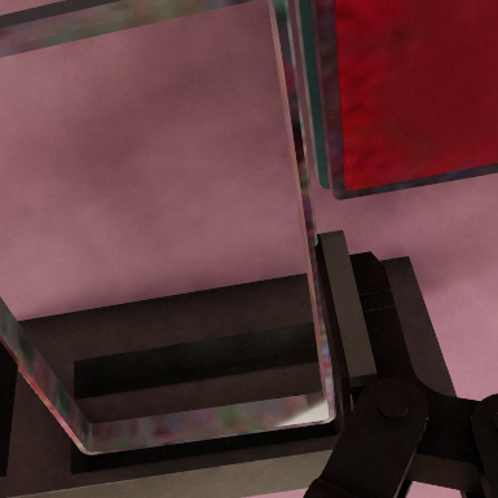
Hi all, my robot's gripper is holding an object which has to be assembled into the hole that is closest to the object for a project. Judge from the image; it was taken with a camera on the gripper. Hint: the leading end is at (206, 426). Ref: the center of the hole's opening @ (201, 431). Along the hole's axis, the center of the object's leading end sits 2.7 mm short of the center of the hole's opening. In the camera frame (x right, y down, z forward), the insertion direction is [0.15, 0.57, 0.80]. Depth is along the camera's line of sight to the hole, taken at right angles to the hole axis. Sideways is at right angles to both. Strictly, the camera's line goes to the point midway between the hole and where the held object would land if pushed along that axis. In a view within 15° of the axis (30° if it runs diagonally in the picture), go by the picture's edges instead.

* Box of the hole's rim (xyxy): [69, 389, 341, 474]
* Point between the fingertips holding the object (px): (153, 279)
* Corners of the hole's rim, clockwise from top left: (71, 429), (331, 389), (341, 434), (69, 474)
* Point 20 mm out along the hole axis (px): (189, 401)
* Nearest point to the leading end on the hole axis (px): (200, 427)
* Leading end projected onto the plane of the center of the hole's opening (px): (208, 430)
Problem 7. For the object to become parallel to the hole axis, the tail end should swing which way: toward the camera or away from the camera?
Toward
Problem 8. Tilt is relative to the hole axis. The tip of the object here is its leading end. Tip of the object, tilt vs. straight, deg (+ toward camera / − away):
5°
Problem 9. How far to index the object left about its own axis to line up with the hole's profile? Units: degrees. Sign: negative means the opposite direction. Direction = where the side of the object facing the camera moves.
-1
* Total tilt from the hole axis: 5°
